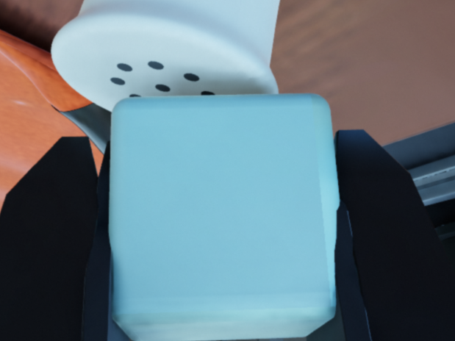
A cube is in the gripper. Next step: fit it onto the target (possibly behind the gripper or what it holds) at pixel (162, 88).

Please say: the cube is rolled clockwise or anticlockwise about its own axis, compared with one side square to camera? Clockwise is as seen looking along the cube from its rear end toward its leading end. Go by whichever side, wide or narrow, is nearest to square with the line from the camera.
Clockwise
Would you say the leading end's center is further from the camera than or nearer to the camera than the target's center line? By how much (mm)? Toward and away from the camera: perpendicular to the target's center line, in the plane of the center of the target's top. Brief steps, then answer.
Leading end at [218, 129], target at [162, 88]
Gap along the axis ≈ 3.2 mm
Pushed straight on, it lands at [222, 106]
Its miss has a component of 4.0 px further from the camera
Scale that way ≈ 3.21 px/mm
Offset = 4.0 / 3.21 = 1.2 mm
Answer: 1.2 mm further
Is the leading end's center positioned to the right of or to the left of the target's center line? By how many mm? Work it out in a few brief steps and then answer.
Leading end at [218, 129], target at [162, 88]
Gap along the axis ≈ 3.2 mm
Pushed straight on, it lands at [222, 106]
Its miss has a component of 62.8 px to the right
Scale that way ≈ 7.76 px/mm
Offset = 62.8 / 7.76 = 8.1 mm
Answer: 8.1 mm right
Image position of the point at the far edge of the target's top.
[156, 130]
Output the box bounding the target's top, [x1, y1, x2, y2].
[48, 24, 277, 136]
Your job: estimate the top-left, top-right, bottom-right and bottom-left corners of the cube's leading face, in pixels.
[110, 91], [330, 86], [301, 157], [129, 162]
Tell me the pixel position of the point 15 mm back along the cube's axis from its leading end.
[222, 245]
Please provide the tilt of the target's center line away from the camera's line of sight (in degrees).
65
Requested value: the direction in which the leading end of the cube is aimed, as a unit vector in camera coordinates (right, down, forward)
[-0.04, -0.92, 0.39]
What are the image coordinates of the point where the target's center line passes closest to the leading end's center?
[156, 110]
